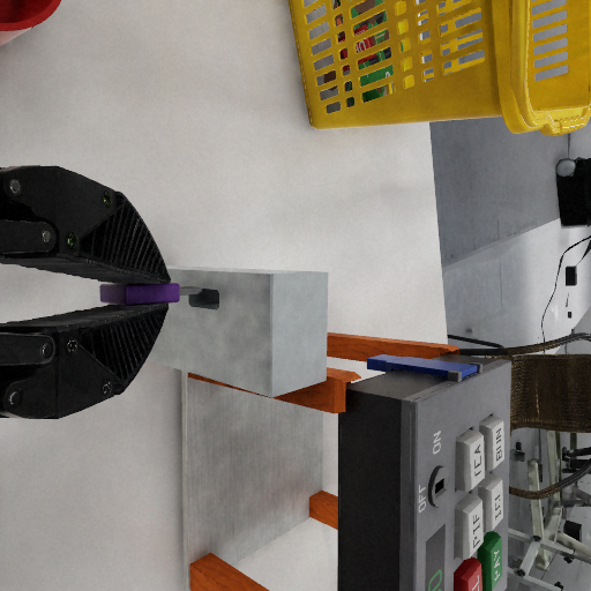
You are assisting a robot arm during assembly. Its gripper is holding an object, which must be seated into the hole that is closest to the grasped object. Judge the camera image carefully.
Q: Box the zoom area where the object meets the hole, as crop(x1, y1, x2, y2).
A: crop(90, 180, 280, 370)
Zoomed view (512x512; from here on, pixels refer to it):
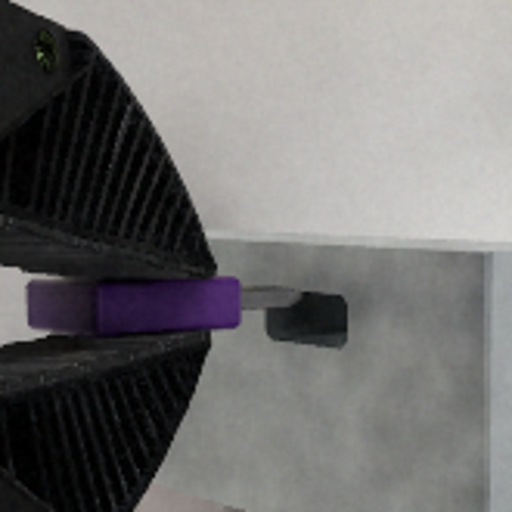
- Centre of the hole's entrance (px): (304, 318)
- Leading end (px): (291, 295)
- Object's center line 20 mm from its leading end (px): (196, 300)
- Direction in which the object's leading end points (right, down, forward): [0.67, -0.05, 0.74]
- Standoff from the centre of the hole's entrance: 1 mm
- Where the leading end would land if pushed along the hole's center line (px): (294, 295)
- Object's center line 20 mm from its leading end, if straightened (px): (196, 300)
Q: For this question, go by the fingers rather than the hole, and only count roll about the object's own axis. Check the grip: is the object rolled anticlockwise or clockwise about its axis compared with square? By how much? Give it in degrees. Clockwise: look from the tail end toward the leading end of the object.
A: Clockwise, 2 deg
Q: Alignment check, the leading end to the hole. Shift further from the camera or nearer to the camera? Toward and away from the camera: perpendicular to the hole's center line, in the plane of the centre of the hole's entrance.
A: Nearer
